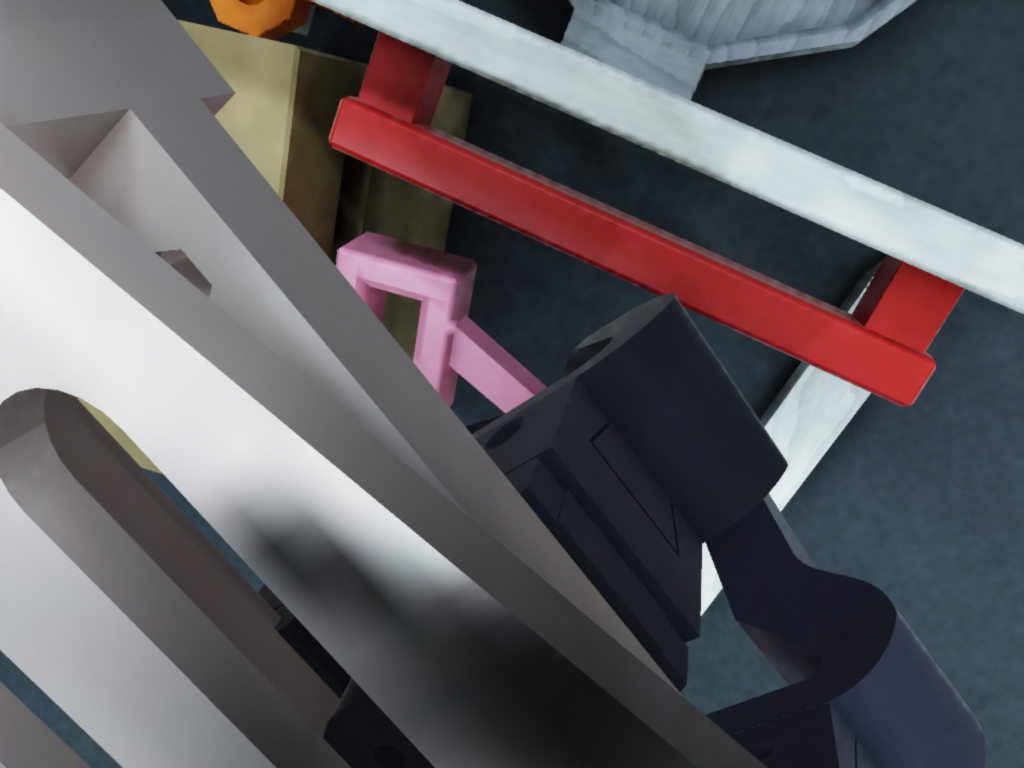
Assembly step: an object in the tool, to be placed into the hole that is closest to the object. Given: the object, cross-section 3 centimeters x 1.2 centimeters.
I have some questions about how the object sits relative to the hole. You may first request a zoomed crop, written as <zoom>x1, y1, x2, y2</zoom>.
<zoom>140, 100, 690, 650</zoom>
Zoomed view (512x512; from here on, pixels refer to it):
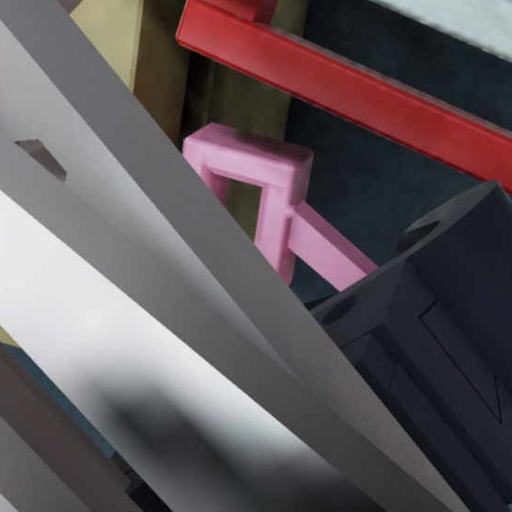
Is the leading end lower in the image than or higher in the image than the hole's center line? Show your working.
Leading end at (188, 200), hole at (194, 123)
Gap along the axis ≈ 4.4 mm
Pushed straight in, it lands at (168, 194)
Its miss has a component of 74.9 px toward the bottom of the picture
Scale that way ≈ 5.03 px/mm
Offset = 74.9 / 5.03 = 14.9 mm
So: lower
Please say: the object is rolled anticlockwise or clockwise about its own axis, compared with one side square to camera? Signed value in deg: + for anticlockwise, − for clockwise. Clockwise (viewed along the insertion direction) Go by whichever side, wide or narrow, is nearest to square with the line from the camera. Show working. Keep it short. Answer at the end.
Across its leading end, its midline runs from (182, 266) to (195, 127)
Square to the camera, that would run from (168, 273) to (209, 126)
So it's rolled about 26° anticlockwise
So: 26
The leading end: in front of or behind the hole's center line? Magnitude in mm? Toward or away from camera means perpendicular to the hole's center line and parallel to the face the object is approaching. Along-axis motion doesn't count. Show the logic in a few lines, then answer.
Leading end at (188, 200), hole at (194, 123)
Gap along the axis ≈ 4.4 mm
Pushed straight in, it lands at (168, 194)
Its miss has a component of 8.2 px toward the viewer
Scale that way ≈ 2.01 px/mm
Offset = 8.2 / 2.01 = 4.1 mm
So: in front, 4.1 mm
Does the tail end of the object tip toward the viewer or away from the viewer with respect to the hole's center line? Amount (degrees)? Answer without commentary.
away, 1°
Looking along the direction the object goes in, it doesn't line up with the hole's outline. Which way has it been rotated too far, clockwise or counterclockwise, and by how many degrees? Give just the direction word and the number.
counterclockwise 9
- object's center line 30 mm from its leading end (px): (333, 241)
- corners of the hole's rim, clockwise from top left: (191, 45), (218, 45), (196, 191), (169, 203)
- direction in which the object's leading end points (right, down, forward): [-0.95, -0.28, 0.14]
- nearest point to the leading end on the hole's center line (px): (214, 128)
